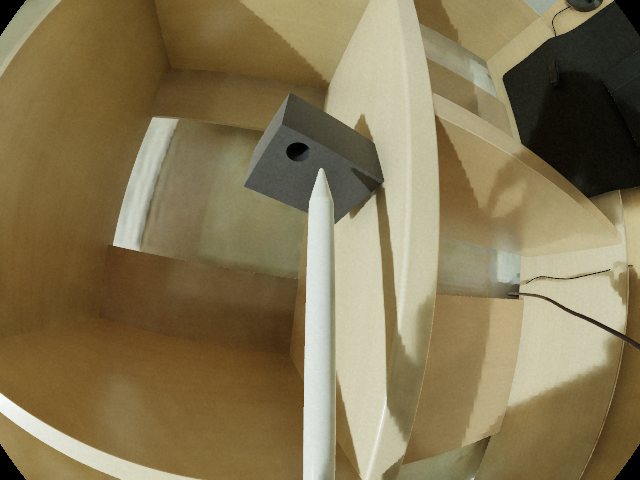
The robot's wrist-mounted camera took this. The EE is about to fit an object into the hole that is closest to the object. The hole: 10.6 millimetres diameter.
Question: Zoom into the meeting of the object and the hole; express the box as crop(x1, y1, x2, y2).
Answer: crop(260, 110, 370, 220)
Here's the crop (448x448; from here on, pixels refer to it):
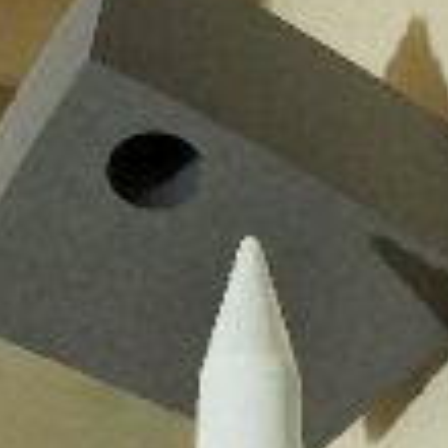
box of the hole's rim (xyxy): [106, 131, 204, 210]
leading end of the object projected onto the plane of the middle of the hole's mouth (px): (250, 159)
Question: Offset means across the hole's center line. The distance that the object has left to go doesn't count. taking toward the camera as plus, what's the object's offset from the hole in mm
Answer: +2.3 mm
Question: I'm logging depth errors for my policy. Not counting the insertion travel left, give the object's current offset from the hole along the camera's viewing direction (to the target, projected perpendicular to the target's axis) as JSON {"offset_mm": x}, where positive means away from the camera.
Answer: {"offset_mm": -2.3}
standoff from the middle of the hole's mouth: 13.9 mm
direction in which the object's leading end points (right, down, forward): [0.01, -0.89, 0.46]
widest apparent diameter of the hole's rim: 98 px
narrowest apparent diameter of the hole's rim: 78 px
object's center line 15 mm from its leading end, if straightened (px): (251, 348)
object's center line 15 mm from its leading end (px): (250, 363)
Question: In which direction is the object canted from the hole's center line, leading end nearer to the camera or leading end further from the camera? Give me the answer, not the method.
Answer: nearer
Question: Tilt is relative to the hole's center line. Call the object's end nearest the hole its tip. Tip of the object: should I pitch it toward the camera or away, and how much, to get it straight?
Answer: Away, 8°
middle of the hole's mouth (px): (155, 172)
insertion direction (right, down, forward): [0.00, -0.82, 0.58]
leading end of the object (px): (250, 240)
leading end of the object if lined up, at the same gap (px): (146, 253)
